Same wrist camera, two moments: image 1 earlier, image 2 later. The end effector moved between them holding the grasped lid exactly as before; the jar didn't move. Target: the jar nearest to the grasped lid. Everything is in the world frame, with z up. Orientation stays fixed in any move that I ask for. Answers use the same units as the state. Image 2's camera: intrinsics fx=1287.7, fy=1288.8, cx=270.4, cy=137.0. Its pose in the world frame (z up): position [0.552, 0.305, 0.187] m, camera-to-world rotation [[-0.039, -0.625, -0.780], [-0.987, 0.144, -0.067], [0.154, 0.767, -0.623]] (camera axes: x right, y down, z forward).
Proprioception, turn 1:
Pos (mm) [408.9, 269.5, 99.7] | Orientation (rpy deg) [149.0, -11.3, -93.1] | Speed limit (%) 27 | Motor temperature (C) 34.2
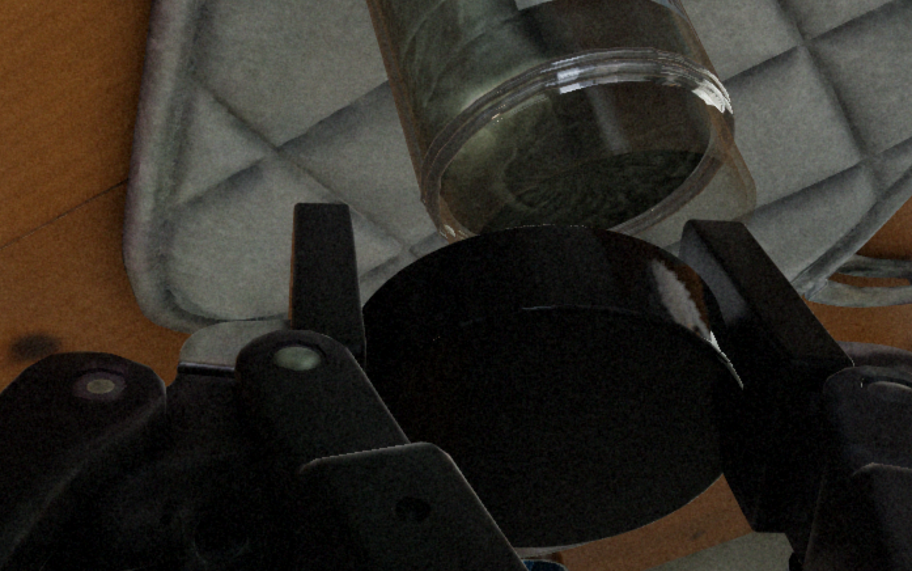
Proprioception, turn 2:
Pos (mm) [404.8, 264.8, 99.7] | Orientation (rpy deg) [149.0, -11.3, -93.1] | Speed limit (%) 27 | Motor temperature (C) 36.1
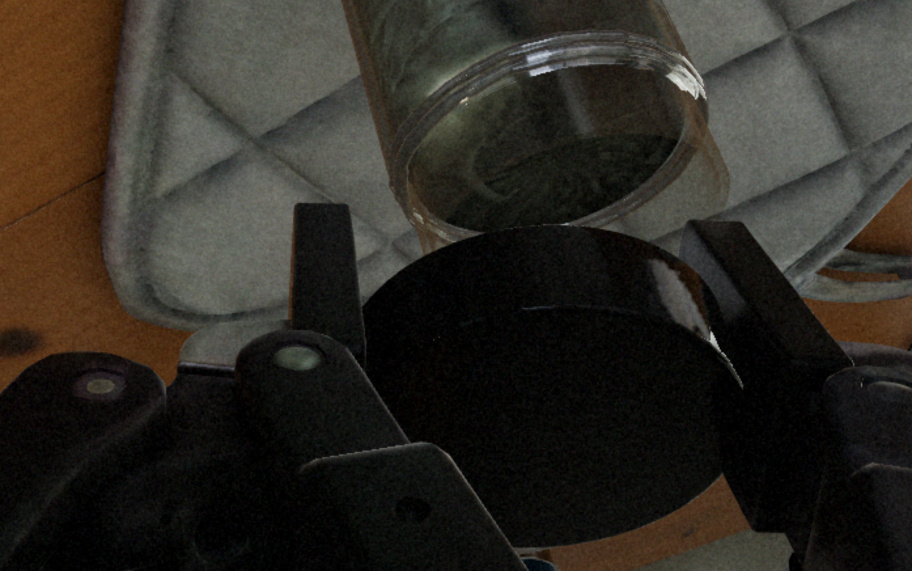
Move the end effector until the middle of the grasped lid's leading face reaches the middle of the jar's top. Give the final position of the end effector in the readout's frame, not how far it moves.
[404.1, 253.6, 82.2]
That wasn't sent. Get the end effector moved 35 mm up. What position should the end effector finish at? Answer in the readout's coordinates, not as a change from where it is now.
[404.8, 264.8, 134.7]
